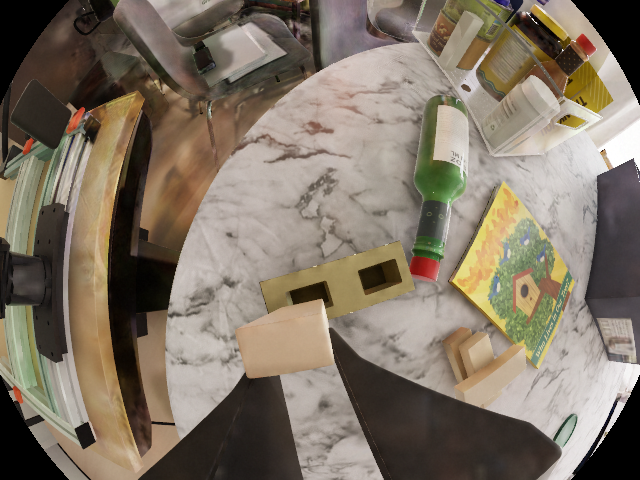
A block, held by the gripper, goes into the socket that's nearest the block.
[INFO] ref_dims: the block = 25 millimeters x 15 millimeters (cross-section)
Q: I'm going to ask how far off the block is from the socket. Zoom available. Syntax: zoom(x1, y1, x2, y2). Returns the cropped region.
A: zoom(230, 220, 370, 360)
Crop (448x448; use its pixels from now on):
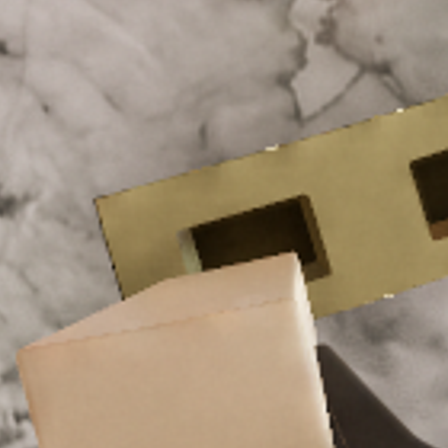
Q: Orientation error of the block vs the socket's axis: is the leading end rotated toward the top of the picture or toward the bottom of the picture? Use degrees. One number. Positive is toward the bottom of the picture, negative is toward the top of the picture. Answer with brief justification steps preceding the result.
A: Leading end at x=237, y=306
50 mm back along its center line: x=204, y=358
If it were straight, that would be at x=230, y=366
The difference has a component of 7.8 px toward the top of the picture
At about 8.33 px/mm, that's 7.8 / 8.33 = 0.9 mm
Its rear end leans asin(0.9 / 50) = 1° that way, so its leading end points toward the bottom of the picture
Answer: 1
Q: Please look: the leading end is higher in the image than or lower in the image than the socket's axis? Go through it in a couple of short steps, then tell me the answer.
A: Leading end at x=237, y=306, socket at x=254, y=253
Gap along the axis ≈ 9.5 mm
Pushed straight in, it lands at x=238, y=299
Its miss has a component of 46.1 px toward the bottom of the picture
Scale that way ≈ 5.15 px/mm
Offset = 46.1 / 5.15 = 9.0 mm
Answer: Lower
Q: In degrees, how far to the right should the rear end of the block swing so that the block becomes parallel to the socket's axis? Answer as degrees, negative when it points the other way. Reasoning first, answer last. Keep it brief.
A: Leading end at x=237, y=306
50 mm back along its center line: x=204, y=358
If it were straight, that would be at x=230, y=366
The difference has a component of 25.9 px to the left
At about 8.72 px/mm, that's 25.9 / 8.72 = 3.0 mm
Its rear end leans asin(3.0 / 50) = 3° that way, so its leading end points to the right
Answer: 3
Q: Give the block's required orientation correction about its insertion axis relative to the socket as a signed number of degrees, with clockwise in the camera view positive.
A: -3°
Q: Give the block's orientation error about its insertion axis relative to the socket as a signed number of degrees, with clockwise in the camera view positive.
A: 3°
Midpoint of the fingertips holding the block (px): x=238, y=418
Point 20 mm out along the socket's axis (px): x=254, y=262
